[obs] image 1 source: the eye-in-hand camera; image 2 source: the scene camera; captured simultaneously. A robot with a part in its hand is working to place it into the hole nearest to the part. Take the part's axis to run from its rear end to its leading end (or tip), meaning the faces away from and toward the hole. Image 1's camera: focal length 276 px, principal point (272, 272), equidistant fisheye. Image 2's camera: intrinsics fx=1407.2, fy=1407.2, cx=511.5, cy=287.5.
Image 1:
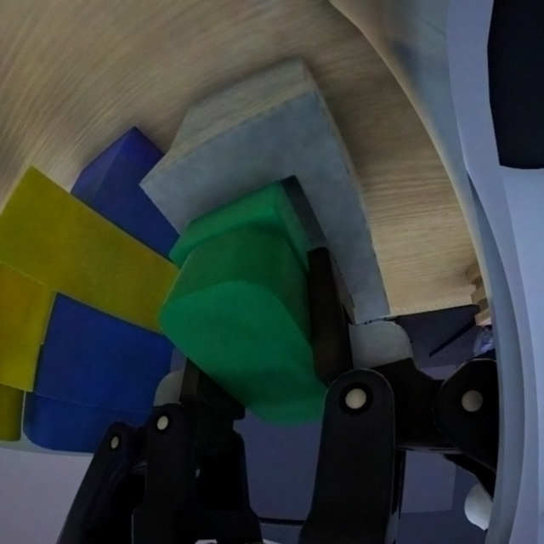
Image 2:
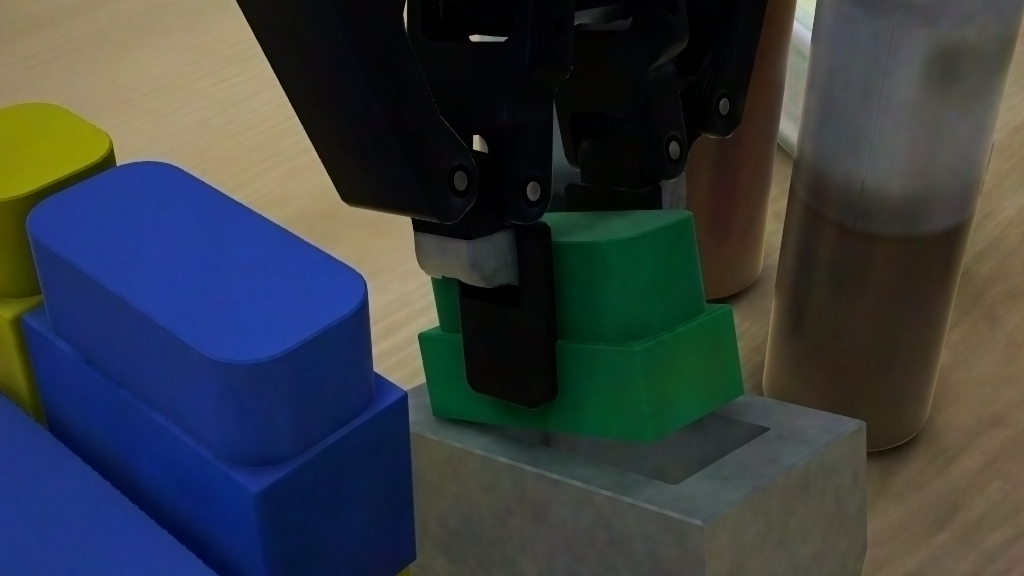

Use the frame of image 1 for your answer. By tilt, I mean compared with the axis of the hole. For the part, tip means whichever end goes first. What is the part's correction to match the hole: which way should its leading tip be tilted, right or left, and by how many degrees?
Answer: Left, 3 degrees

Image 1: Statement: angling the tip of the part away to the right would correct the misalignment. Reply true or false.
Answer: false

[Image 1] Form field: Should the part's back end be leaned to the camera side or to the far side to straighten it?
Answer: The back end should be leaned 7° to the far side.

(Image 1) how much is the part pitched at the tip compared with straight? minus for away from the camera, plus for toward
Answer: -7°

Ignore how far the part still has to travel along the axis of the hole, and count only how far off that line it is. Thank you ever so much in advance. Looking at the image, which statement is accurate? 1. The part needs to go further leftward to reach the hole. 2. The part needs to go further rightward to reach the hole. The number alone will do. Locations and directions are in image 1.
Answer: 2

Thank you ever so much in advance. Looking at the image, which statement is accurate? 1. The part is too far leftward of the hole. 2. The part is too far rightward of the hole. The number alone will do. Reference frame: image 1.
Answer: 1

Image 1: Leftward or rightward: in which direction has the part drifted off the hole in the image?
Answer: Leftward
